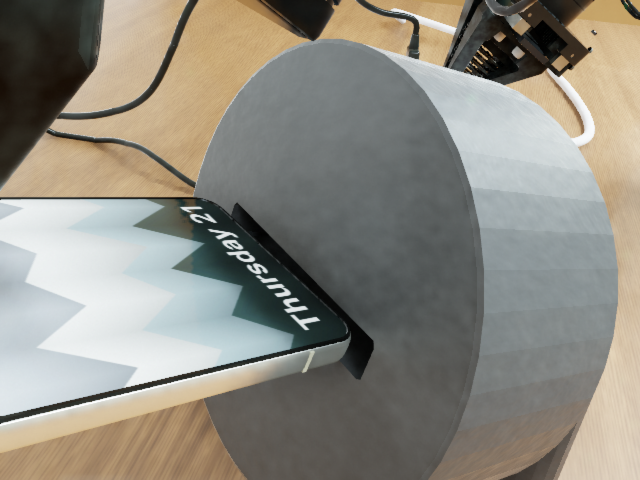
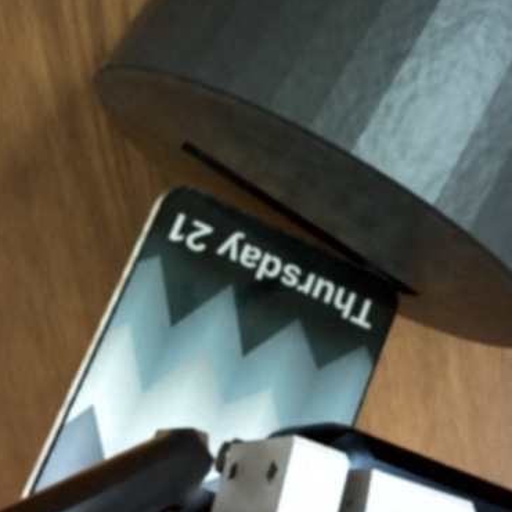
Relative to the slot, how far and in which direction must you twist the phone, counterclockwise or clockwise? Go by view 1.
Twist it 2° counterclockwise.
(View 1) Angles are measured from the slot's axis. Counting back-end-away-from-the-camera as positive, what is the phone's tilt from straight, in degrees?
-7 degrees
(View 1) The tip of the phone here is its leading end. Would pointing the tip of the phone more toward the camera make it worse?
No
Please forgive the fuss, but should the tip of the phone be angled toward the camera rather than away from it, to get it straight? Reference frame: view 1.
Yes
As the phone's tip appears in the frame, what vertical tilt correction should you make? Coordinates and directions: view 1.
Tip tilted down
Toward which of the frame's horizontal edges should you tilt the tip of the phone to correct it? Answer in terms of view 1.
Toward the bottom edge
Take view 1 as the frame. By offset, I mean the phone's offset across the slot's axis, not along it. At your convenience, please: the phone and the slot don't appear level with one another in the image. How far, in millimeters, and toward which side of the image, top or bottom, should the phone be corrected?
Toward the bottom, 3.1 mm
